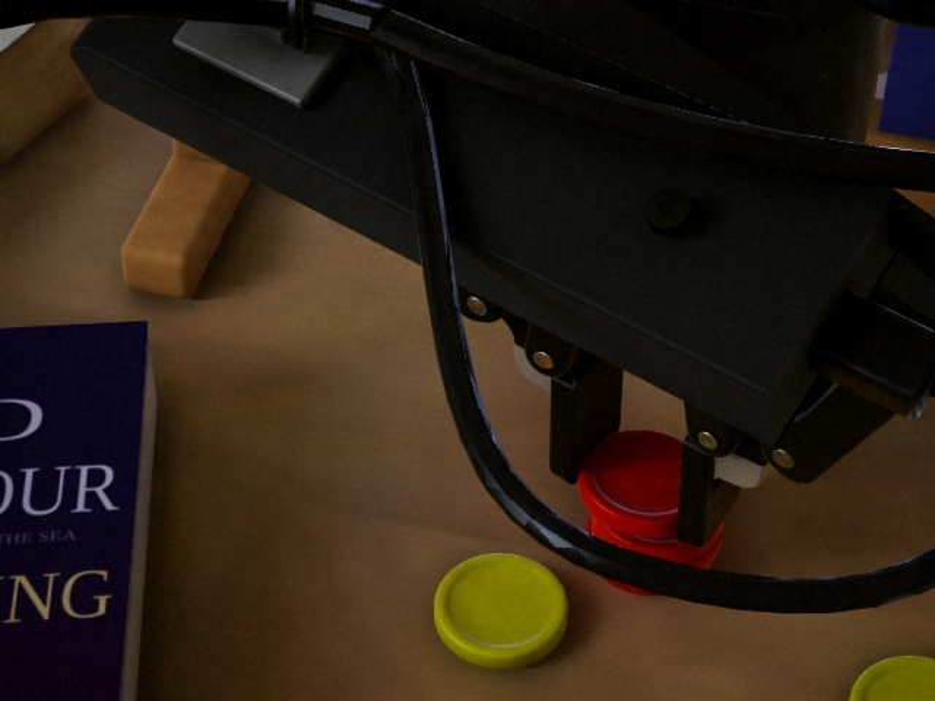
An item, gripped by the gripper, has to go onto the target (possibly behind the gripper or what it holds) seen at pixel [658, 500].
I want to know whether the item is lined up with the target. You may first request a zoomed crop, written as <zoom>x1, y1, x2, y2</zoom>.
<zoom>490, 350, 770, 630</zoom>
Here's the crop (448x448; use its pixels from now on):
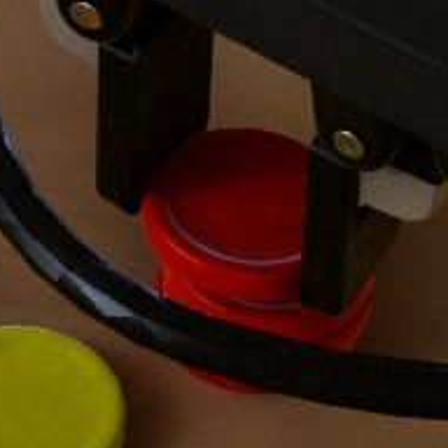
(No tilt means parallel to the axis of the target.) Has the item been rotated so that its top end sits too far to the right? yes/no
yes
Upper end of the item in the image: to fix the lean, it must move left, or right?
left
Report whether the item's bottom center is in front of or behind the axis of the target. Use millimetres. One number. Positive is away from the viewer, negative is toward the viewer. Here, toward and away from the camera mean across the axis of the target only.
-3.8
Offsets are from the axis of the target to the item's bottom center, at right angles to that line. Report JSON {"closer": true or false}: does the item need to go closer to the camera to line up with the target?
{"closer": false}
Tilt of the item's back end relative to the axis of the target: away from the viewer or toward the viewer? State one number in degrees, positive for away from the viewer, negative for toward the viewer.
3
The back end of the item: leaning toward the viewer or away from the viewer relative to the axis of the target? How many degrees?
Away, 3°
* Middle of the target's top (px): (270, 240)
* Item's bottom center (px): (246, 226)
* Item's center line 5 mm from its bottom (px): (250, 202)
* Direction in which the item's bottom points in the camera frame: [-0.07, 0.75, 0.66]
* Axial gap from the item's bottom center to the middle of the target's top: 6.7 mm
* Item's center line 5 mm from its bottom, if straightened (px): (248, 203)
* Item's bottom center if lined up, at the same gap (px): (273, 210)
